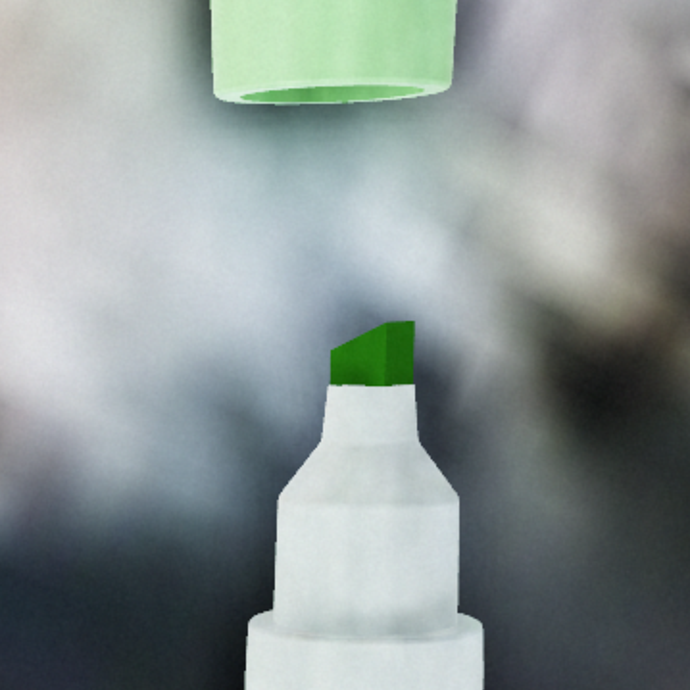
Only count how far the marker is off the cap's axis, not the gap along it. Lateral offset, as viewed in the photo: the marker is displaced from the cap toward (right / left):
Right
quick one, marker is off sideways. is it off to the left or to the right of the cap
to the right
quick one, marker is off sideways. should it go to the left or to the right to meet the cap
to the left
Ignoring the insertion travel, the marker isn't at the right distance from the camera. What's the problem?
It's too close to the camera.
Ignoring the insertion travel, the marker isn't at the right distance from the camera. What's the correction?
Move it farther from the camera.
